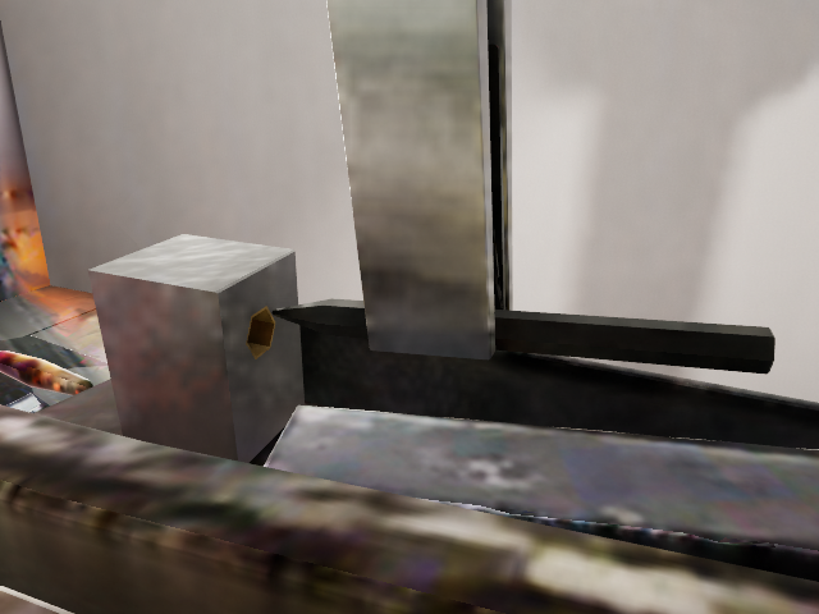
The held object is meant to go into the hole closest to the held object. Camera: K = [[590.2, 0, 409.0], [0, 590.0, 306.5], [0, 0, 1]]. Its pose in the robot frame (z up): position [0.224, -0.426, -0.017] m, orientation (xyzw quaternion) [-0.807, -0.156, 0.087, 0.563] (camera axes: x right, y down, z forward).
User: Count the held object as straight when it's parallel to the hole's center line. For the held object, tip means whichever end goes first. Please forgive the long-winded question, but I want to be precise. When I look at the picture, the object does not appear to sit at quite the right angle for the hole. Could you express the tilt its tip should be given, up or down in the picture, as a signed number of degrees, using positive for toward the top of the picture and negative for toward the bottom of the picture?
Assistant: +5°
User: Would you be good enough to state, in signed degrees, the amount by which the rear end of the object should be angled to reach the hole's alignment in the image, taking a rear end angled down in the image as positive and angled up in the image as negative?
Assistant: +5°
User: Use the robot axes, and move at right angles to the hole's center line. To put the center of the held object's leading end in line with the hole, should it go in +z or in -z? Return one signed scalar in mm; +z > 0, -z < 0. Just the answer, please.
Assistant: -3.6
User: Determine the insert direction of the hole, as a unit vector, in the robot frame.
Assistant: [-1.00, 0.00, 0.00]
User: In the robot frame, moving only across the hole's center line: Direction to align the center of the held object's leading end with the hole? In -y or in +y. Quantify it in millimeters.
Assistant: 3.6 mm -y
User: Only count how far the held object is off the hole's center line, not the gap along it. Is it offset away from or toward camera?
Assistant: Away
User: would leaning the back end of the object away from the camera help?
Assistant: yes
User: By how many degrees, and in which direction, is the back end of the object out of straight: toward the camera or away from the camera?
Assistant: 2°, toward the camera
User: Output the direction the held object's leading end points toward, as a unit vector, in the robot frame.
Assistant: [-1.00, -0.01, -0.09]
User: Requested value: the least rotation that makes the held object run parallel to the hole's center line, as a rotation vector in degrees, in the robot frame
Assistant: [0, 5, 0]
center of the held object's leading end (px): (272, 312)
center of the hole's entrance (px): (261, 332)
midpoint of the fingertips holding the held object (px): (443, 330)
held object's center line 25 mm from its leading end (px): (377, 320)
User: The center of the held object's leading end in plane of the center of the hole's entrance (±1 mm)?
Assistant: yes
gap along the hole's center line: 0.8 mm
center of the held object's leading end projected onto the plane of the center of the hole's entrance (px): (269, 311)
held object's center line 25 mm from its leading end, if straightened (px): (377, 331)
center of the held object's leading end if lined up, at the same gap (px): (264, 333)
